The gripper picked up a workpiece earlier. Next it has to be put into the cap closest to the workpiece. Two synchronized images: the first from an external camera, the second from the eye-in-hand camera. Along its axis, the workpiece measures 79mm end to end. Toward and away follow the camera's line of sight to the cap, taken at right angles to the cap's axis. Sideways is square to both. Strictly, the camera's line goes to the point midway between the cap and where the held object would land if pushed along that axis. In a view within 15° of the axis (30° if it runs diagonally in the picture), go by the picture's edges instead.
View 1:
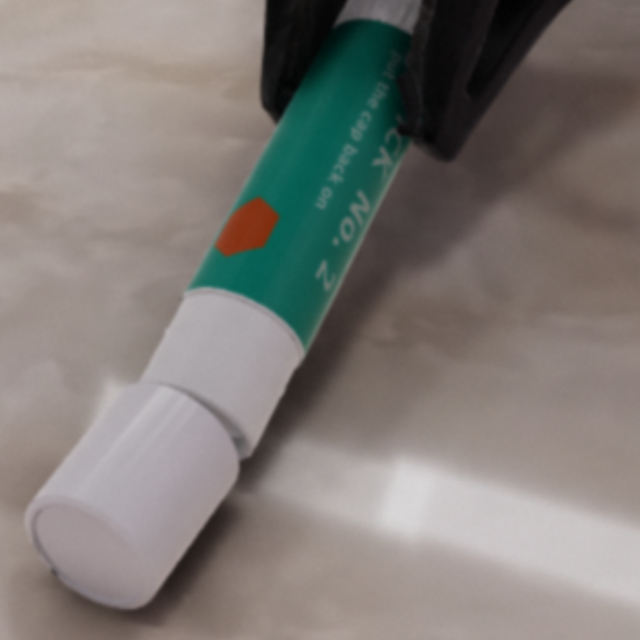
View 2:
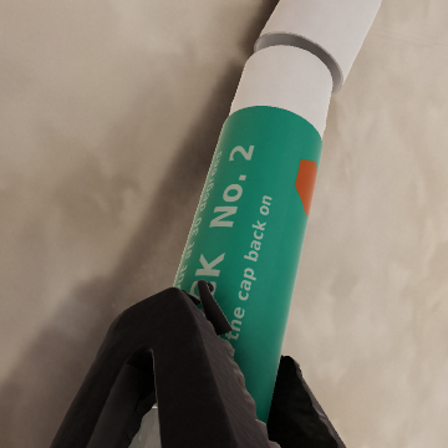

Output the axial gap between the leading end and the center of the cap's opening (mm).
3.7 mm
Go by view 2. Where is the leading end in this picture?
x=287, y=78
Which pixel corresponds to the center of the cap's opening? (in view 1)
x=174, y=439
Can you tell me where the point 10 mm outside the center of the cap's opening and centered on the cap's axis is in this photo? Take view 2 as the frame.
x=277, y=105
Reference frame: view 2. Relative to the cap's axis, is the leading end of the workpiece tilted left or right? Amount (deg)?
Left, 10°
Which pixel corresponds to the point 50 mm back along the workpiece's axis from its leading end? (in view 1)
x=334, y=152
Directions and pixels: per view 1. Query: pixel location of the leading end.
x=191, y=424
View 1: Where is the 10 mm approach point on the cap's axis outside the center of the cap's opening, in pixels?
x=210, y=392
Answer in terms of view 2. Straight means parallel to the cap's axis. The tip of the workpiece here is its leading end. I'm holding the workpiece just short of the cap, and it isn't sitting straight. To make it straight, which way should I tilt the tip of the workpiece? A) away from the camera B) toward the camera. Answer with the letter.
B
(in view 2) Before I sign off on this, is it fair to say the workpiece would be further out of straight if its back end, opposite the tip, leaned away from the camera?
No
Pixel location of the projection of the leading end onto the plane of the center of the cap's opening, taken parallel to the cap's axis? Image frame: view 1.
x=178, y=442
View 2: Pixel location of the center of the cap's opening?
x=297, y=66
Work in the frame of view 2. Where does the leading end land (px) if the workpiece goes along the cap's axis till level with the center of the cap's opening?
x=295, y=64
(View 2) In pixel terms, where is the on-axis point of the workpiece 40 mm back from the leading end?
x=243, y=252
